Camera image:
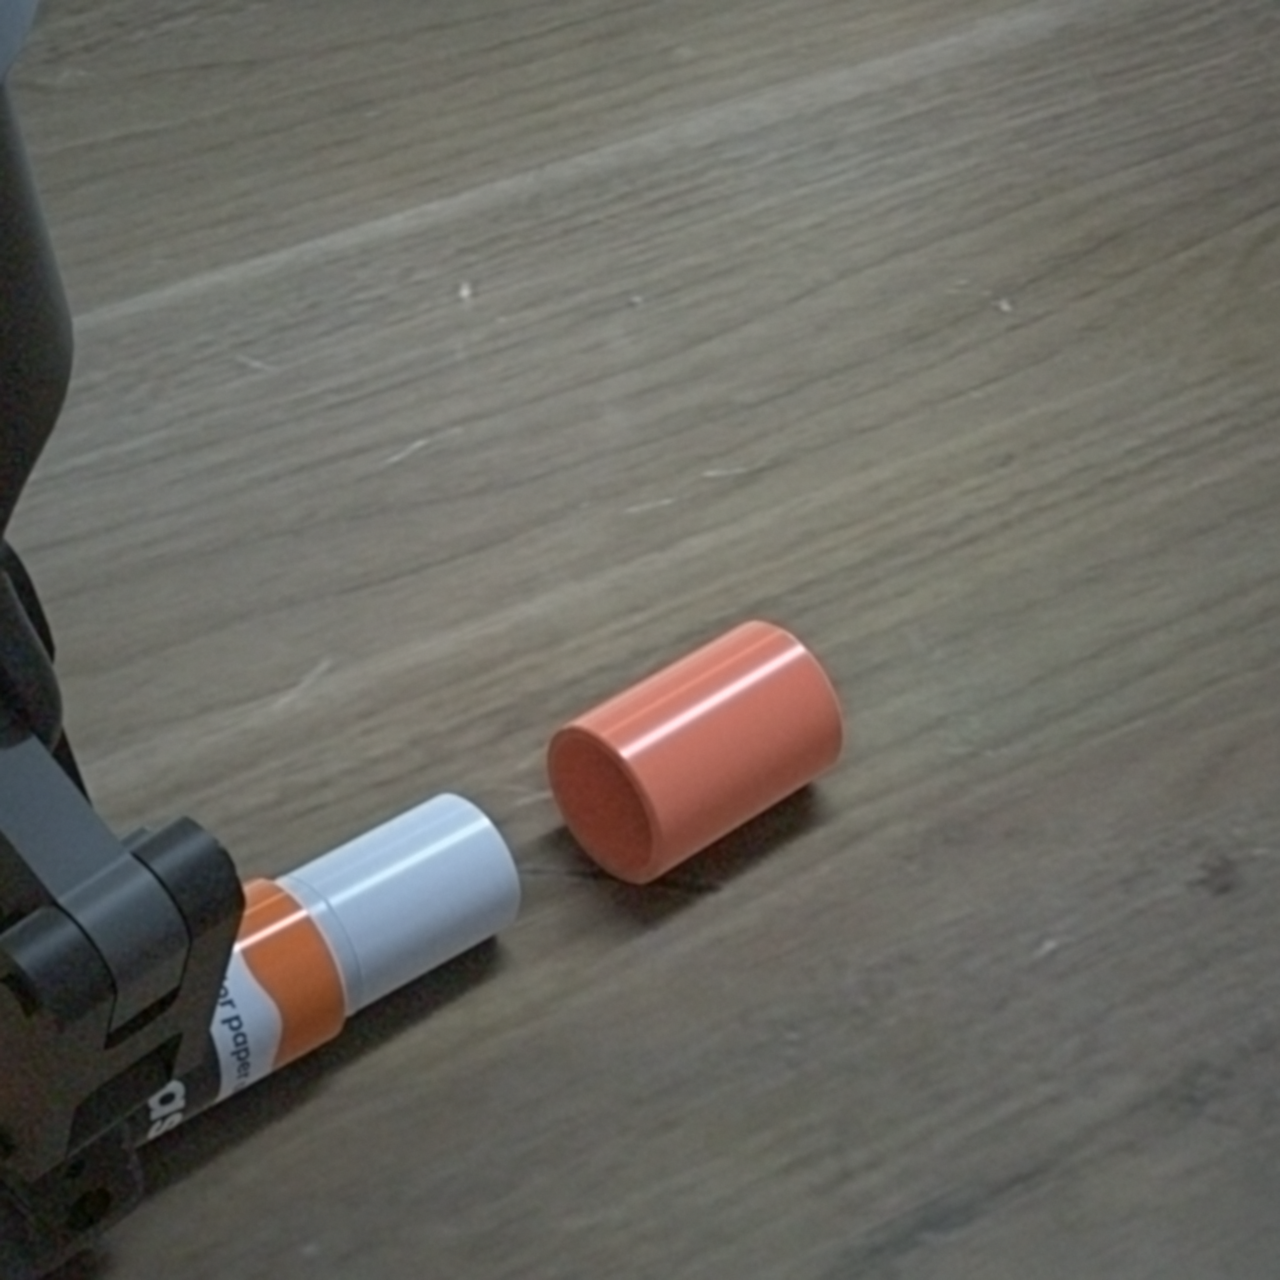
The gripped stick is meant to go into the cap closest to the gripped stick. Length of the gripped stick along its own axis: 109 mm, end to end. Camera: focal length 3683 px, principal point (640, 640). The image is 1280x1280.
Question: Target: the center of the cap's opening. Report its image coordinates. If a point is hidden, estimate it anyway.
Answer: (602, 805)

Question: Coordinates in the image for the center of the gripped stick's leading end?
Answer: (473, 860)

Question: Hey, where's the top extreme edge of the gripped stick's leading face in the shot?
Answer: (438, 795)

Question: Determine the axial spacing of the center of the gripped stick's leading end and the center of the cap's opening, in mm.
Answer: 19.4

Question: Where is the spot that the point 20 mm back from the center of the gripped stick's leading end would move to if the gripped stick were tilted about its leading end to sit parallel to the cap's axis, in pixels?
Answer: (360, 927)

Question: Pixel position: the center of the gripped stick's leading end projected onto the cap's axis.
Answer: (497, 868)

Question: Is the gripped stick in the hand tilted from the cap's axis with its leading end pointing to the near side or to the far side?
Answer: far side

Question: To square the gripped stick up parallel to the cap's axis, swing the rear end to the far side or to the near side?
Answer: far side

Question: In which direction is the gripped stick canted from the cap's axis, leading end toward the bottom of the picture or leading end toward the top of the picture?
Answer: down

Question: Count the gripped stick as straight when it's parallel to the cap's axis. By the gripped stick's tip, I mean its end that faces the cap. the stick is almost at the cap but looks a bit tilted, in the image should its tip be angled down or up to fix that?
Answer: its tip should be angled up.

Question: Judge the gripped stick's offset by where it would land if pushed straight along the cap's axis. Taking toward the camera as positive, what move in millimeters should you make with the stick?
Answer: 5.0 mm

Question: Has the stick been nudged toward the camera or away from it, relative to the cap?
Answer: Away from it
